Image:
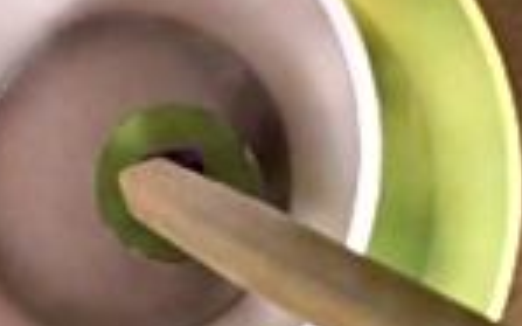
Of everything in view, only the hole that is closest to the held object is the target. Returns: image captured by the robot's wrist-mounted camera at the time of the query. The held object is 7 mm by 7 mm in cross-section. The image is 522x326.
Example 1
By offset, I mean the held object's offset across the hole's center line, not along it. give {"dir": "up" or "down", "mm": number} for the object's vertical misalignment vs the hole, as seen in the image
{"dir": "down", "mm": 0.9}

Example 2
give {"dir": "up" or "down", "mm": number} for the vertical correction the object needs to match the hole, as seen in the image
{"dir": "up", "mm": 0.9}

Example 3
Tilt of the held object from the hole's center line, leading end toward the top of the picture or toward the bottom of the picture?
Up

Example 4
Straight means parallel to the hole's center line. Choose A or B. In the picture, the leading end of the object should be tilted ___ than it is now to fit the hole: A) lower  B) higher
A

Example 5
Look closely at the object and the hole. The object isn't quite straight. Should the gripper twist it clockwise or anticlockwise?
clockwise

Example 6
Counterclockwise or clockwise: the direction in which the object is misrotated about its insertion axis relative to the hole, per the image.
counterclockwise

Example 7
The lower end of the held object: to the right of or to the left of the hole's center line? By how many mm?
3.2 mm left

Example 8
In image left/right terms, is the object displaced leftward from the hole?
Yes

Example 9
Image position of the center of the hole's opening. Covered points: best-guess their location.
[173, 182]

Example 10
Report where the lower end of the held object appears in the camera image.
[147, 187]

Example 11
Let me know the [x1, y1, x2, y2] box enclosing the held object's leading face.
[114, 154, 179, 219]

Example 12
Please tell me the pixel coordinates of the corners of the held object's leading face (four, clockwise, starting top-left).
[114, 171], [162, 154], [179, 202], [131, 219]

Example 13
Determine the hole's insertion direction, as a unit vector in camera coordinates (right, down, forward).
[0.07, 0.04, 1.00]

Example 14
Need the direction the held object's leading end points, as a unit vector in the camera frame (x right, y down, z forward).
[-0.17, -0.09, 0.98]

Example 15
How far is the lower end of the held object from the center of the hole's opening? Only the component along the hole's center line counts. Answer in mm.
Unclear from nearly end-on: roughly 0 to 12 mm. A look from the side would settle it.
